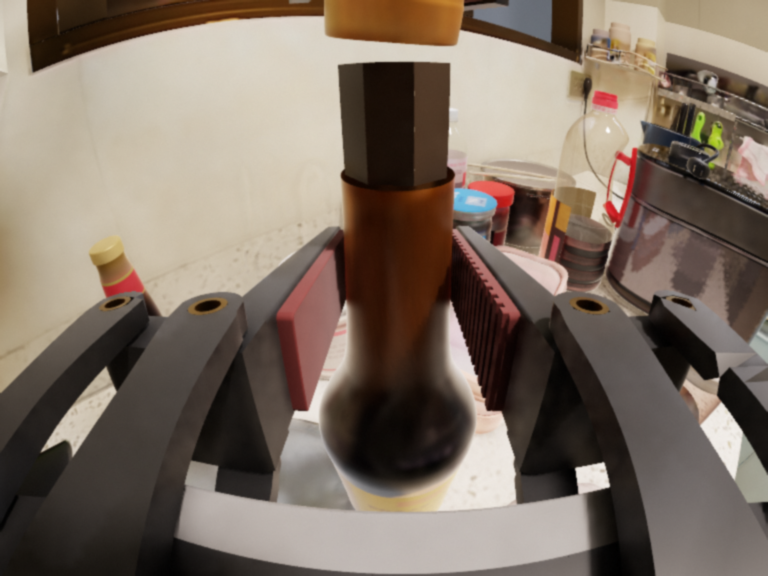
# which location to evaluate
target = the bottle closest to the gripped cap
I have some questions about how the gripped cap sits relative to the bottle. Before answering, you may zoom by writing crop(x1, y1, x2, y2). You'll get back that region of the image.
crop(300, 0, 500, 200)
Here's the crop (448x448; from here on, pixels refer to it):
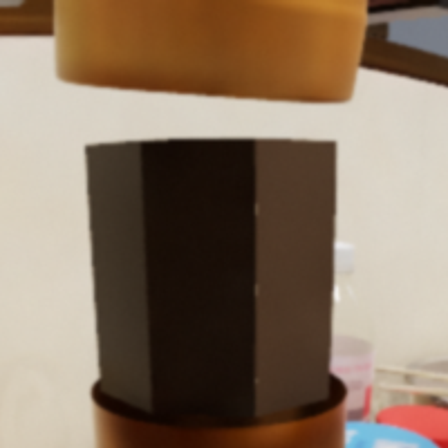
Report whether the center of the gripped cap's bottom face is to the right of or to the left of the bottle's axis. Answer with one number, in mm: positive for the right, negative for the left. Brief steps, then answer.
Leading end at (204, 82), bottle at (214, 138)
Gap along the axis ≈ 6.9 mm
Pushed straight on, it lands at (205, 139)
Its miss has a component of 9.4 px to the left
Scale that way ≈ 9.02 px/mm
Offset = 9.4 / 9.02 = 1.0 mm
=> -1.0
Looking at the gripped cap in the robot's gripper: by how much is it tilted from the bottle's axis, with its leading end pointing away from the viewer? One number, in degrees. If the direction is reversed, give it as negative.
10
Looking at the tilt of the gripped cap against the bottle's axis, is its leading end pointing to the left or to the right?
Left
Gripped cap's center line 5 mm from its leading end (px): (207, 41)
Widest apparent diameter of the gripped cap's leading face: 298 px
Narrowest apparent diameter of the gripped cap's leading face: 25 px
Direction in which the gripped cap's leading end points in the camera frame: [-0.07, 0.69, 0.72]
